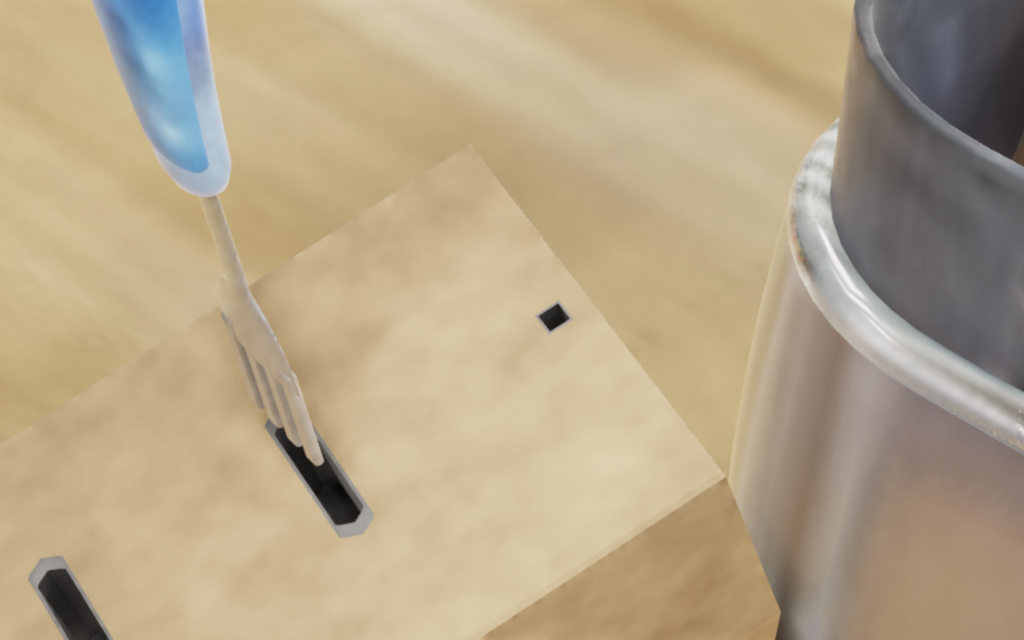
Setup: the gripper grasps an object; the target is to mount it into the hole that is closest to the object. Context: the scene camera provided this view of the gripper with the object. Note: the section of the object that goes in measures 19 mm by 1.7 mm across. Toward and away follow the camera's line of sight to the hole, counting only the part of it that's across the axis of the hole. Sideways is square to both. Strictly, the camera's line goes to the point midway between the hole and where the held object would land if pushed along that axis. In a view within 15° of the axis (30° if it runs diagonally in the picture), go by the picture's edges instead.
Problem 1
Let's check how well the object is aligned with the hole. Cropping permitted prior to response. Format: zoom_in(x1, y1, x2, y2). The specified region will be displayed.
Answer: zoom_in(30, 90, 540, 600)
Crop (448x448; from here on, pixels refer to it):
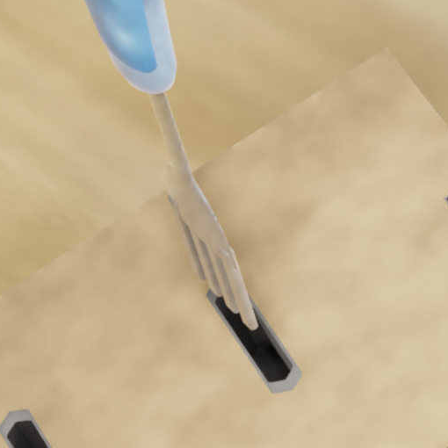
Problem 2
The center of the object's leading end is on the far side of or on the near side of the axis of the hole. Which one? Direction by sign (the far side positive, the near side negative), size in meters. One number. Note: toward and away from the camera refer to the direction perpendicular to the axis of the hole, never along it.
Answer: 0.002
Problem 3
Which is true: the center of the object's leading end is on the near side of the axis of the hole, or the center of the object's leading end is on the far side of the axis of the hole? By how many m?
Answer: Far side, 0.002 m
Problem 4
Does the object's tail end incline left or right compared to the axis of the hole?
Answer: Right
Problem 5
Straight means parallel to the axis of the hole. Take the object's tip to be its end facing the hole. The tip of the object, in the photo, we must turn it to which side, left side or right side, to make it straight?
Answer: right
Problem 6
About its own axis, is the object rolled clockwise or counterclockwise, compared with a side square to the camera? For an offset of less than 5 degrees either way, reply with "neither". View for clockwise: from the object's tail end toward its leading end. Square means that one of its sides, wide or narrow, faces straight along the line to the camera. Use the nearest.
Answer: Counterclockwise
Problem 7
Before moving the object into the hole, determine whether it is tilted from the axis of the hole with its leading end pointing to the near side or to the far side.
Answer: Near side
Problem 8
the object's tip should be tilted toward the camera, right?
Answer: no
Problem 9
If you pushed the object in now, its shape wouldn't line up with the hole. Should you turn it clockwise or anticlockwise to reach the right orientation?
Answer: Turn it clockwise.
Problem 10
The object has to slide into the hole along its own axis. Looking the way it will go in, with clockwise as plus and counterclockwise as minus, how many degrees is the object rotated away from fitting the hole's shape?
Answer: -8°
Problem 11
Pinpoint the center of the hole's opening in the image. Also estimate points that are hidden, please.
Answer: [253, 333]
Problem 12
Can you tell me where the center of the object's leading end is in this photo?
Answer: [226, 300]
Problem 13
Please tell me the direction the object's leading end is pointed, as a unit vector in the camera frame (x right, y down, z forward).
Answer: [0.17, 0.64, 0.75]
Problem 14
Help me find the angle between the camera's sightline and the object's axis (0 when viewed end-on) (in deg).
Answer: 40 degrees
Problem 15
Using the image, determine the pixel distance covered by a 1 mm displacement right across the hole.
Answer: 6.1
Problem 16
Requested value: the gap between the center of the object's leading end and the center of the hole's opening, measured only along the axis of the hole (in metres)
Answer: 0.009 m
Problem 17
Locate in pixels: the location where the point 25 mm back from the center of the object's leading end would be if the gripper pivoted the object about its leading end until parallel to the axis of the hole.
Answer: [179, 220]
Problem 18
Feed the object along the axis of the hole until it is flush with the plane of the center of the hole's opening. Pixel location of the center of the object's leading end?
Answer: [241, 326]
